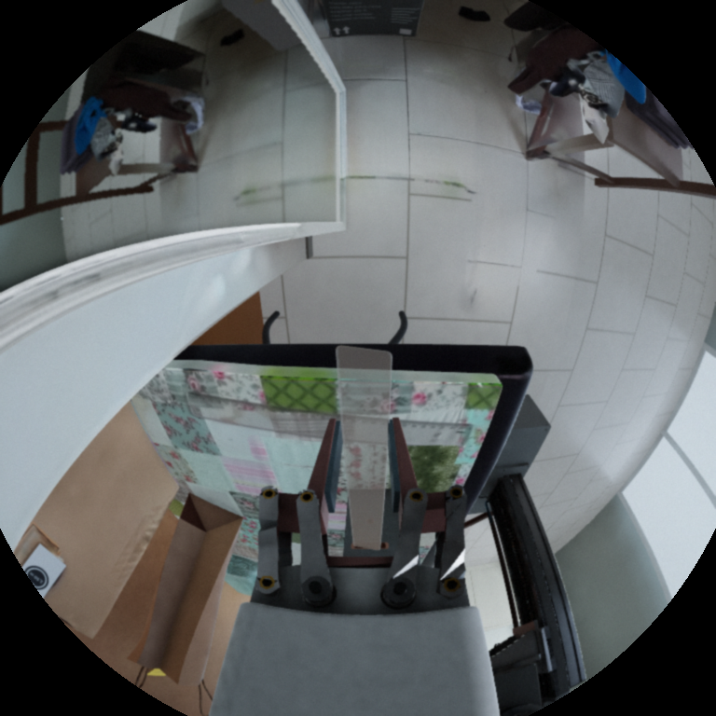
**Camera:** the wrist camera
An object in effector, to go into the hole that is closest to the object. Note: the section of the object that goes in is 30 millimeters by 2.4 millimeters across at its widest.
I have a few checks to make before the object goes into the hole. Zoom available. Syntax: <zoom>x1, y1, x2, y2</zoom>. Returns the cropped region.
<zoom>330, 470, 430, 570</zoom>
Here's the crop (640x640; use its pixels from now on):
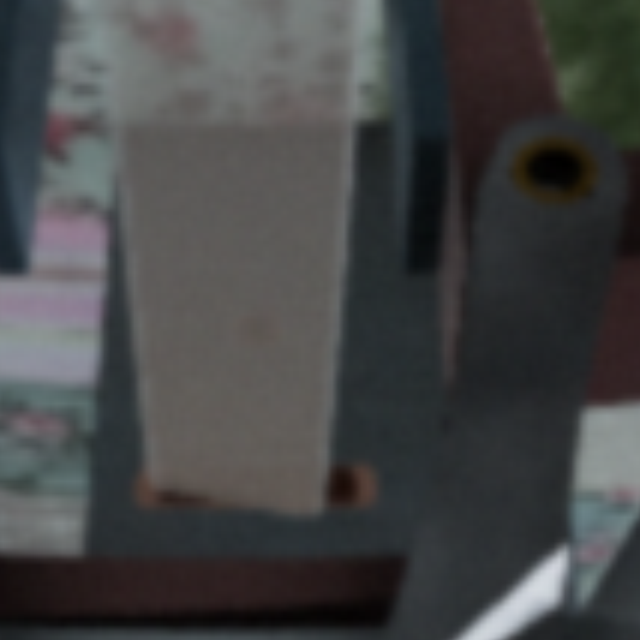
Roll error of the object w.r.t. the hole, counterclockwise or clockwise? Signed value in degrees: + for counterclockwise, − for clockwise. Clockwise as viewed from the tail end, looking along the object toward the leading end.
-12
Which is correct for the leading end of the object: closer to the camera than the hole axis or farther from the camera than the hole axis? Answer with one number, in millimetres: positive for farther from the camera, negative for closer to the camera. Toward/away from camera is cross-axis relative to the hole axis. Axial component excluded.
-2.8
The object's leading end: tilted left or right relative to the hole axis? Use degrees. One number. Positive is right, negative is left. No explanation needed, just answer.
-1
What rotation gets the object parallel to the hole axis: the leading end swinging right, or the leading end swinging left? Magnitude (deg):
Right, 1 degree
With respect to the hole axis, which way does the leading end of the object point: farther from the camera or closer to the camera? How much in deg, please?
Closer, 5 degrees
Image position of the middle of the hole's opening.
(255, 487)
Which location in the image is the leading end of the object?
(235, 499)
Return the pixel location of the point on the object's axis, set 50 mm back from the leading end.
(233, 357)
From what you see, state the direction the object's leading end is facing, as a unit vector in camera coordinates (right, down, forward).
[0.03, 0.92, 0.40]
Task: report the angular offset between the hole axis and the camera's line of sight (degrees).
22 degrees
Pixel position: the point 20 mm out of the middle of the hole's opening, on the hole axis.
(253, 443)
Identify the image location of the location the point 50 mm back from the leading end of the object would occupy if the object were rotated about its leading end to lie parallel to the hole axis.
(226, 380)
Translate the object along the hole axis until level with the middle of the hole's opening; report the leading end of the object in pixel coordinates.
(235, 502)
